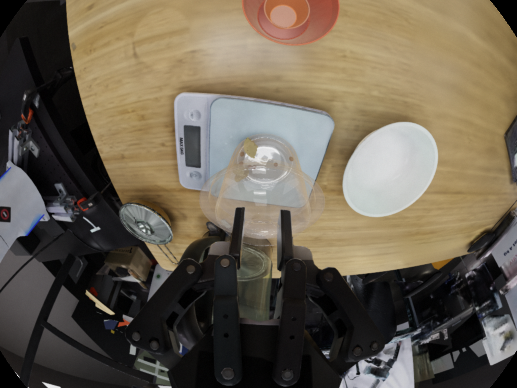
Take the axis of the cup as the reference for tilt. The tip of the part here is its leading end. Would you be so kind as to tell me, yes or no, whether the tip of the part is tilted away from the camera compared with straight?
No
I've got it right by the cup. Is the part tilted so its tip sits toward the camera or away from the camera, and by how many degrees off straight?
Tip toward the camera, 13°
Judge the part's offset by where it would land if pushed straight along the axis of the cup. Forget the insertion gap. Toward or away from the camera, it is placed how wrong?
Too much toward the camera
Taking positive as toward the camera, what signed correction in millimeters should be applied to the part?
-34 mm
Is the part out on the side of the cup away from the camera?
No
